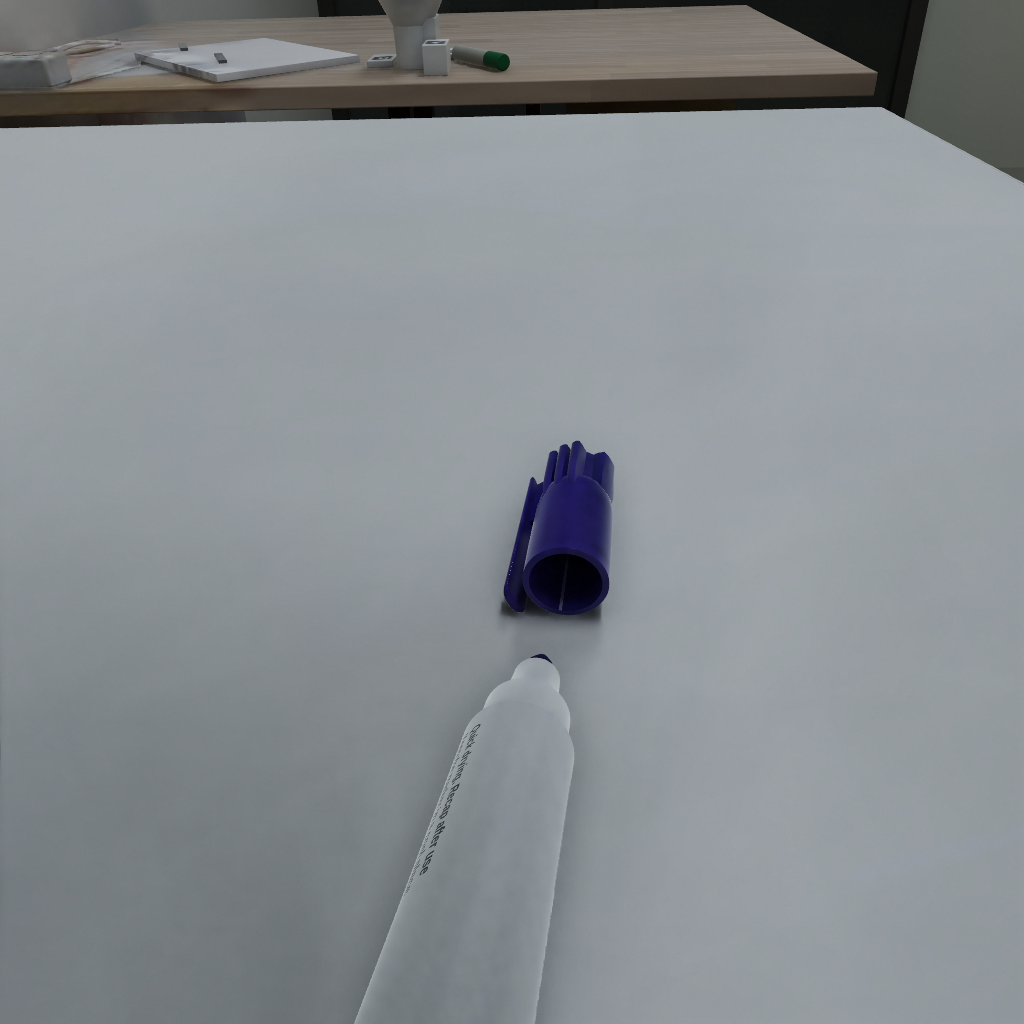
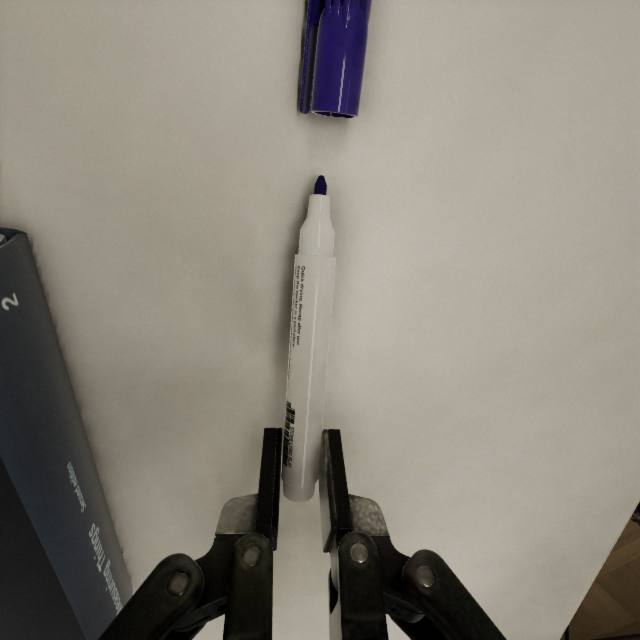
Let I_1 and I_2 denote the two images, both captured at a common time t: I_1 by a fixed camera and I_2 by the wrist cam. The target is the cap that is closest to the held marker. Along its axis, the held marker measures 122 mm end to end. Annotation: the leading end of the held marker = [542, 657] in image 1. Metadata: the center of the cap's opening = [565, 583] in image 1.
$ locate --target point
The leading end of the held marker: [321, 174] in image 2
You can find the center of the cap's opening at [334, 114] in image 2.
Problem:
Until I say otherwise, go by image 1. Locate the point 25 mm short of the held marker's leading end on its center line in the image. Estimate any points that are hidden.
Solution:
[521, 738]
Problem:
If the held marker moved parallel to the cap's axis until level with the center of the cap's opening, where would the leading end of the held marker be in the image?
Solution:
[553, 584]
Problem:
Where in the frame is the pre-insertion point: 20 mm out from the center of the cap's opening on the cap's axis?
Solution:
[555, 661]
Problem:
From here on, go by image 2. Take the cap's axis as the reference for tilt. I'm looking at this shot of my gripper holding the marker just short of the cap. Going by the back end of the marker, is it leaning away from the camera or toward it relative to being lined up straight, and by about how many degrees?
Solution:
Toward the camera, 18°
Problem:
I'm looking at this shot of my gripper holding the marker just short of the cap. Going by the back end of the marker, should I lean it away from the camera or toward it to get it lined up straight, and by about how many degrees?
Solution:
Away from the camera, 18°
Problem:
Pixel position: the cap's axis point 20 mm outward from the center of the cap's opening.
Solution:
[327, 179]
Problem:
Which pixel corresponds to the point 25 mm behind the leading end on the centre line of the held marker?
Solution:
[316, 246]
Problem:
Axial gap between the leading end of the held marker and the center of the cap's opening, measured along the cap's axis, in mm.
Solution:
18.7 mm
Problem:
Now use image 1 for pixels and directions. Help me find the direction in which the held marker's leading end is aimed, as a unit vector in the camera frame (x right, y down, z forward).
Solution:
[0.15, -0.28, 0.95]
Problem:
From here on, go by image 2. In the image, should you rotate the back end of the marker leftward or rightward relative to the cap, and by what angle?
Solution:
Leftward, 2°
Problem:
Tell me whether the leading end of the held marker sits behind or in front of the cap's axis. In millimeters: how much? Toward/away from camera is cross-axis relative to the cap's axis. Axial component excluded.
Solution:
0.3 mm behind
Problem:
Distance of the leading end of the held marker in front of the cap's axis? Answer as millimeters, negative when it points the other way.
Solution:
-0.3
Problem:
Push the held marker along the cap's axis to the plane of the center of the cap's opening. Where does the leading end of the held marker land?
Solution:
[327, 113]
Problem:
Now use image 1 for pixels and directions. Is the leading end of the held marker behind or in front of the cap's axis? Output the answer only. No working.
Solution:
behind
